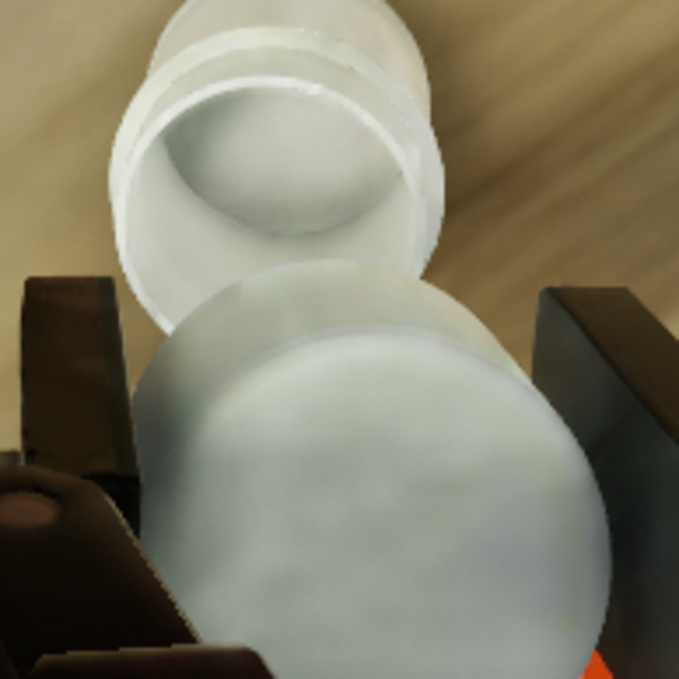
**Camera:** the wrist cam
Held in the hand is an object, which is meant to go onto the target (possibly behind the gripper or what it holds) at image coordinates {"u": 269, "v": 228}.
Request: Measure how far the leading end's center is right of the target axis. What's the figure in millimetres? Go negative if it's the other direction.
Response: 6
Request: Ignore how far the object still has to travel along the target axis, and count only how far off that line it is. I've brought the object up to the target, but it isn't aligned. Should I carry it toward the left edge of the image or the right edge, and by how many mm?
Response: The left edge, 6 mm
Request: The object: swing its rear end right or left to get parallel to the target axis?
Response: Left
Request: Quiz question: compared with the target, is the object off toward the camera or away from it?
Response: Away from it
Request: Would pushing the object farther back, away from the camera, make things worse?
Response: Yes
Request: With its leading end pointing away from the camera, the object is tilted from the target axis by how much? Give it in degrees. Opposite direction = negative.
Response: 6
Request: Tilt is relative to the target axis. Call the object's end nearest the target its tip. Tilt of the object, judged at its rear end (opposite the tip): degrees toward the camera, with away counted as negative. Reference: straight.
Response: 6°
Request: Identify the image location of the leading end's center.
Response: (328, 467)
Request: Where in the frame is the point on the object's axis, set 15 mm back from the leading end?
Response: (367, 542)
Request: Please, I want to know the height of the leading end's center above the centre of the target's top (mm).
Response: 37
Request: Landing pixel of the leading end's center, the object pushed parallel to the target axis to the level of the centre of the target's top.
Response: (331, 294)
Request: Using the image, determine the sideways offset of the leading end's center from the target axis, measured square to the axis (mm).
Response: 9
